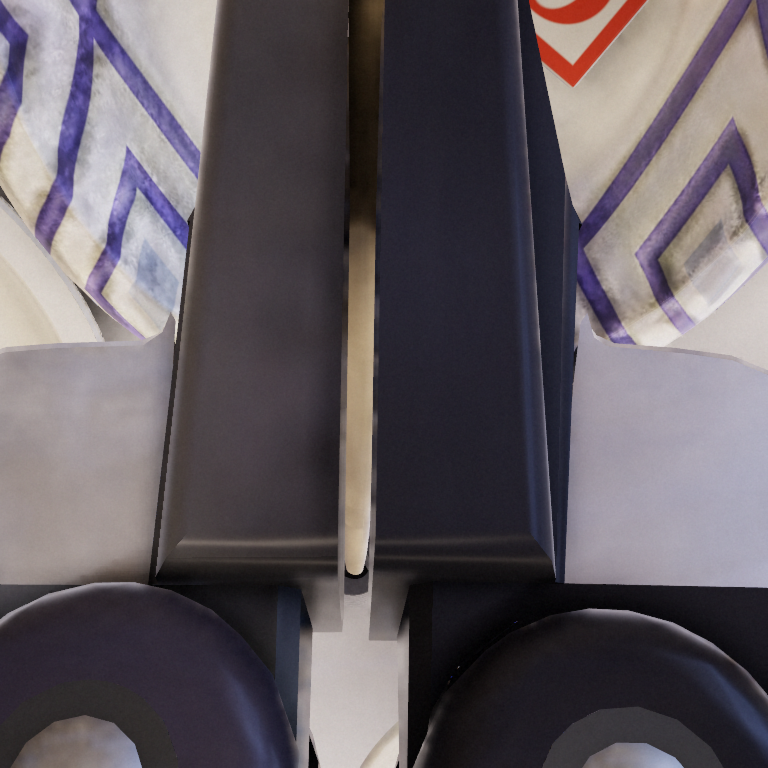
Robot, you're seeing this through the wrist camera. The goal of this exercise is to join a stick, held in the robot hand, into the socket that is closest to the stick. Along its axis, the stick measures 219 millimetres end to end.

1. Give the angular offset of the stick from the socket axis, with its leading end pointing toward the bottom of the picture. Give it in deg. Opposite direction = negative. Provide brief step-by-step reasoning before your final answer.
Leading end at x=354, y=568
50 mm back along its center line: x=356, y=520
If it were straight, that would be at x=356, y=516
The difference has a component of 3.3 px toward the bottom of the picture
At about 5.44 px/mm, that's 3.3 / 5.44 = 0.6 mm
Its back end leans asin(0.6 / 50) = 1° that way, so its leading end points toward the top of the picture
So: -1
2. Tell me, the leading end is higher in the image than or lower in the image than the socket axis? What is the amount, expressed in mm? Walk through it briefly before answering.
Leading end at x=354, y=568, socket at x=353, y=563
Gap along the axis ≈ 6.6 mm
Pushed straight in, it lands at x=354, y=573
Its miss has a component of 9.9 px toward the bottom of the picture
Scale that way ≈ 4.15 px/mm
Offset = 9.9 / 4.15 = 2.4 mm
So: Lower, 2.4 mm
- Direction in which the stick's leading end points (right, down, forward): [-0.04, 0.37, 0.93]
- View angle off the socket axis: 11 degrees
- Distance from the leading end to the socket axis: 2.4 mm
